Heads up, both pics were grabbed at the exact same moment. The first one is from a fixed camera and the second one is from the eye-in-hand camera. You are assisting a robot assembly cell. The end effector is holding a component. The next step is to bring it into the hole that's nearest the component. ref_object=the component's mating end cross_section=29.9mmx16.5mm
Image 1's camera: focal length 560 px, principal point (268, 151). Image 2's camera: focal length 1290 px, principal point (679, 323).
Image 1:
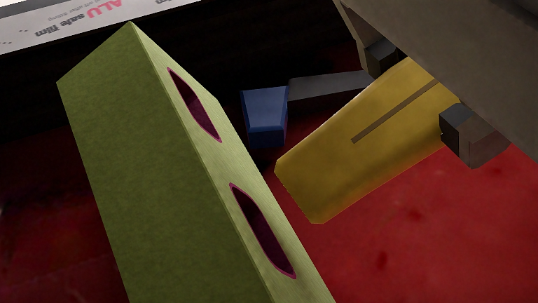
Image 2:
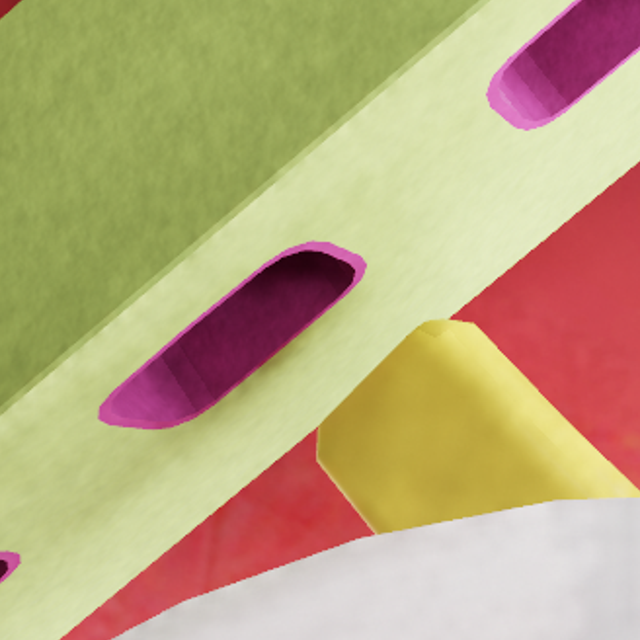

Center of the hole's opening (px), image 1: (262, 229)
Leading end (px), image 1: (291, 197)
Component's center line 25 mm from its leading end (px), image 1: (349, 156)
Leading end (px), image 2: (381, 373)
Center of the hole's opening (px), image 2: (236, 339)
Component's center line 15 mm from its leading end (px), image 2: (453, 456)
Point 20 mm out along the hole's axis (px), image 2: (317, 461)
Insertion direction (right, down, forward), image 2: [-0.59, -0.77, 0.25]
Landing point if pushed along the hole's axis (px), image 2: (334, 305)
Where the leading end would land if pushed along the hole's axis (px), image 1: (264, 217)

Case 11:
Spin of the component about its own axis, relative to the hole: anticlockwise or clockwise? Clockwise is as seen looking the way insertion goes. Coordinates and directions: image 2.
Anticlockwise

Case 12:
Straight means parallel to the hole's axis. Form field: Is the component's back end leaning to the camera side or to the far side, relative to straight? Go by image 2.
The back end leans 7° to the far side.

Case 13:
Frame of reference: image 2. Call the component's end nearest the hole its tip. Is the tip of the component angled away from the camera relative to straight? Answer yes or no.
no

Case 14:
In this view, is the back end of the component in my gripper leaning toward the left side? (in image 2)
No

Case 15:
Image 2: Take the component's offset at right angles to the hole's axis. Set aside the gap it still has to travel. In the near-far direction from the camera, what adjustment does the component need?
Move it nearer the camera.

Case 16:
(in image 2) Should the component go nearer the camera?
Yes

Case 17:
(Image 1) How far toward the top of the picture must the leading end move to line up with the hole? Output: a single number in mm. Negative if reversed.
-3
